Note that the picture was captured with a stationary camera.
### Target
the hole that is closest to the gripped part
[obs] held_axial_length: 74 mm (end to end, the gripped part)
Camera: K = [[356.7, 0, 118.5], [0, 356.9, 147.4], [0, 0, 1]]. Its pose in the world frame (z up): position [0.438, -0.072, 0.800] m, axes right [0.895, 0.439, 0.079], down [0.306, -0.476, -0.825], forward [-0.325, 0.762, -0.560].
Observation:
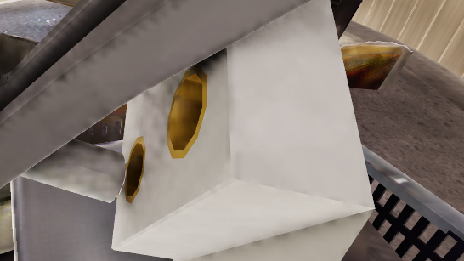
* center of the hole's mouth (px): (134, 169)
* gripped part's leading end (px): (116, 178)
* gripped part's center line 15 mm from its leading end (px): (51, 159)
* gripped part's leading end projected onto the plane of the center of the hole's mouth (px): (129, 180)
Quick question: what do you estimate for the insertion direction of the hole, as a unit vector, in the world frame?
[0.86, 0.48, -0.21]
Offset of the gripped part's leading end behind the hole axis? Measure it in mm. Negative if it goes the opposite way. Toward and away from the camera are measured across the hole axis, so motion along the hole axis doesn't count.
2.1
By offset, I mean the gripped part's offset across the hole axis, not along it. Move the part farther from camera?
No
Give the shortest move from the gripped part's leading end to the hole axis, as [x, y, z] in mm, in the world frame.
[0.7, 0.3, 3.4]
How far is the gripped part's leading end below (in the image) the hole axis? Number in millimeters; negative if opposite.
2.7
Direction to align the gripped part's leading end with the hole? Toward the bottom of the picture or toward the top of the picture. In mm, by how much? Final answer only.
up, 2.7 mm
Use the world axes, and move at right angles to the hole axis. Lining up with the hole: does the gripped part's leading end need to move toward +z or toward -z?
+z
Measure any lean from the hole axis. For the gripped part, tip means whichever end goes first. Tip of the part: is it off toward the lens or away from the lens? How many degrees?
Away from the lens, 9°
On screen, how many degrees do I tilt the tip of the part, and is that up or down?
5°, up
